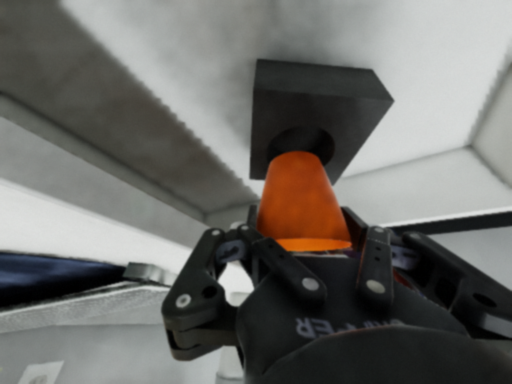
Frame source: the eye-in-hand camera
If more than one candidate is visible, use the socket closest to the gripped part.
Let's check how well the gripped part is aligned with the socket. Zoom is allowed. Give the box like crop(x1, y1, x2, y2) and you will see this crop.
crop(230, 80, 410, 260)
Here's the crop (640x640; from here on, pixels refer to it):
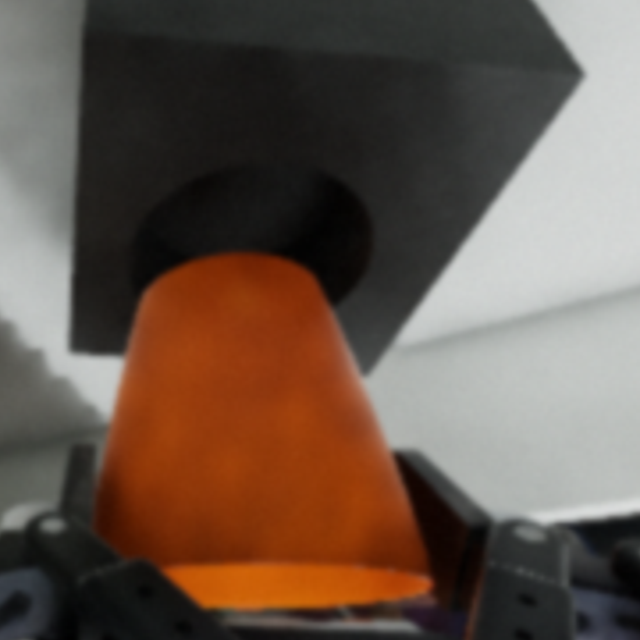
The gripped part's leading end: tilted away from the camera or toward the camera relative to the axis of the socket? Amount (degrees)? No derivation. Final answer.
10 degrees toward
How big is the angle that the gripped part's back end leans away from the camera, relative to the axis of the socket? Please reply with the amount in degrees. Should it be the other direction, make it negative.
10
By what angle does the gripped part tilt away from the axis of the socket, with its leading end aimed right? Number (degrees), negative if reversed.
1
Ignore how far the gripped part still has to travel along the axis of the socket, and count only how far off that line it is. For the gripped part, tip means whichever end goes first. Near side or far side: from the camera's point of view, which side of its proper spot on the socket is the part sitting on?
Near side
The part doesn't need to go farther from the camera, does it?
Yes, it does.
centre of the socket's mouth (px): x=245, y=265
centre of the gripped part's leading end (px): x=227, y=305
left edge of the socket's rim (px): x=129, y=282
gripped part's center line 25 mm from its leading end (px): x=233, y=383
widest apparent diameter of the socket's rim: 249 px
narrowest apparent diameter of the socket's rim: 174 px
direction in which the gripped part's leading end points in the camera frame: [0.02, -0.91, 0.41]
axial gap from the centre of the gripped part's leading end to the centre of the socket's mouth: 18.6 mm
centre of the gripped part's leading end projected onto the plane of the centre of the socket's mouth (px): x=223, y=259
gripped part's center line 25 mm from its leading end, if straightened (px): x=233, y=375
